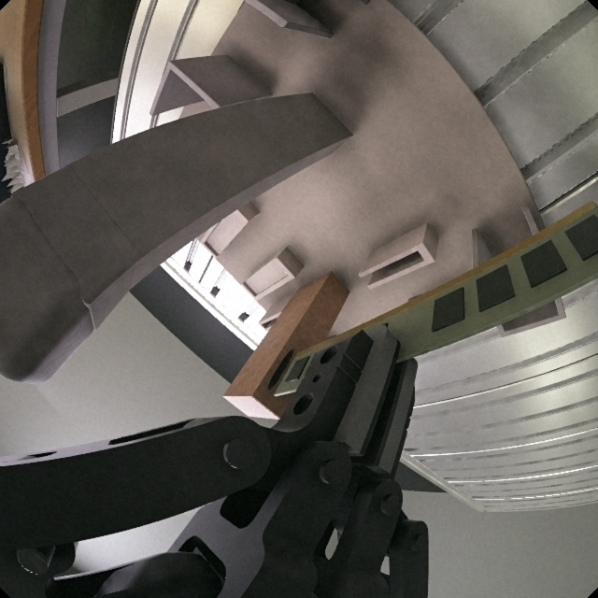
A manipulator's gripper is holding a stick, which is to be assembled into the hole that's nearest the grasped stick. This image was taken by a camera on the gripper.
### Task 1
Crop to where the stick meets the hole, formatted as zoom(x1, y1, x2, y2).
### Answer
zoom(200, 220, 480, 500)
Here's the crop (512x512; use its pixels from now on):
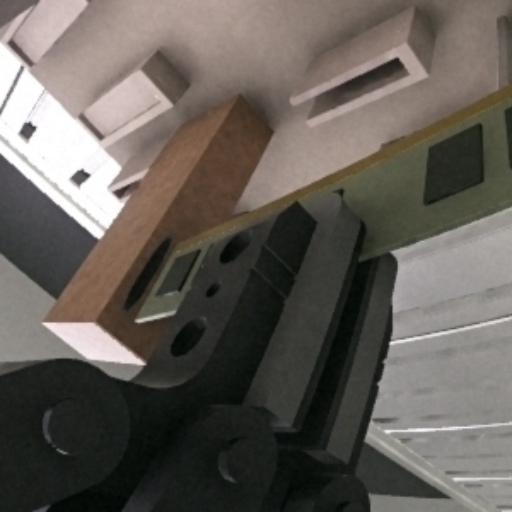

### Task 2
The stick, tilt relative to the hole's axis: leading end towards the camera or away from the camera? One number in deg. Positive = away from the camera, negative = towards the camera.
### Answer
0

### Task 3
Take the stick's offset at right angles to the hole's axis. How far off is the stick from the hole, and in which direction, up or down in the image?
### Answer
3.0 mm down

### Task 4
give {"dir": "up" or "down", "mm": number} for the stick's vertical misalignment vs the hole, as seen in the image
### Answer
{"dir": "down", "mm": 3.0}

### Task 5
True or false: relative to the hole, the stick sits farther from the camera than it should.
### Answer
False

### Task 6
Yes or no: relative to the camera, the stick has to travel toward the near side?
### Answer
No
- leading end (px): (158, 282)
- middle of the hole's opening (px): (148, 272)
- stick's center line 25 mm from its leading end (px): (220, 260)
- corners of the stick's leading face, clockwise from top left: (176, 244), (180, 247), (138, 322), (134, 319)
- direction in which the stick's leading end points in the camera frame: [-0.57, 0.39, 0.72]
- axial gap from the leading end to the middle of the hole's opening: 8.3 mm
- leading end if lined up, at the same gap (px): (166, 269)
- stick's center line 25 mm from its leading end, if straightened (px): (223, 272)
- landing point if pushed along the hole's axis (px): (141, 284)
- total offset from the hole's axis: 4.3 mm
